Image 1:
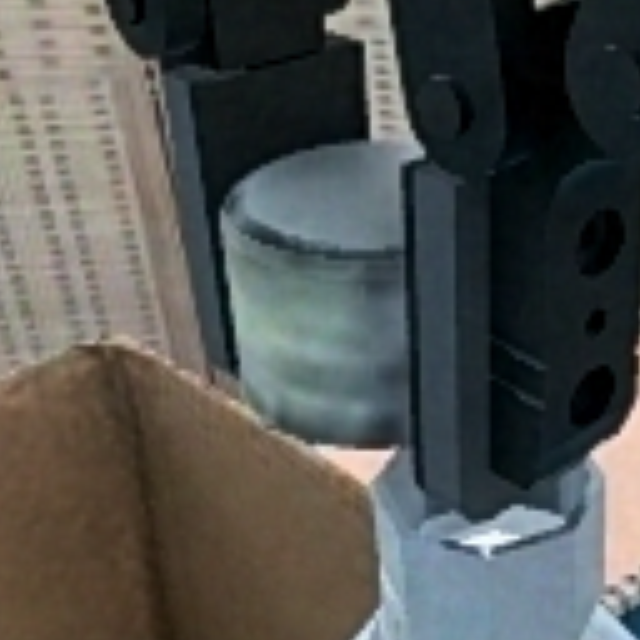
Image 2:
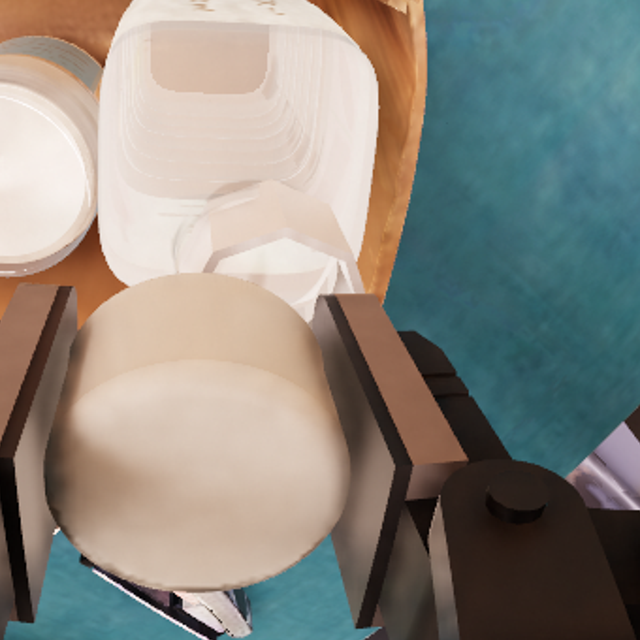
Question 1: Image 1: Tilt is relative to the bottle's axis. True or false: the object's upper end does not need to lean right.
true

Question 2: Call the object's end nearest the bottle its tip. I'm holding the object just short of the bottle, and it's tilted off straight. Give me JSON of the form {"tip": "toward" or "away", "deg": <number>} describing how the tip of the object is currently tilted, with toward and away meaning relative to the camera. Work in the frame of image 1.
{"tip": "toward", "deg": 2}

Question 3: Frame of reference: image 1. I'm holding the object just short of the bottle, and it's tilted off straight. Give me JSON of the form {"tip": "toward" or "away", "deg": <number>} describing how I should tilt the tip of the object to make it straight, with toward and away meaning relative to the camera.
{"tip": "away", "deg": 2}

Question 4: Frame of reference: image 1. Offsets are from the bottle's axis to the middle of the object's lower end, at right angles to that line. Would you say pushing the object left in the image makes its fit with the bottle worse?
Yes

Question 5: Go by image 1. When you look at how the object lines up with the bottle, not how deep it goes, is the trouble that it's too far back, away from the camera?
Yes
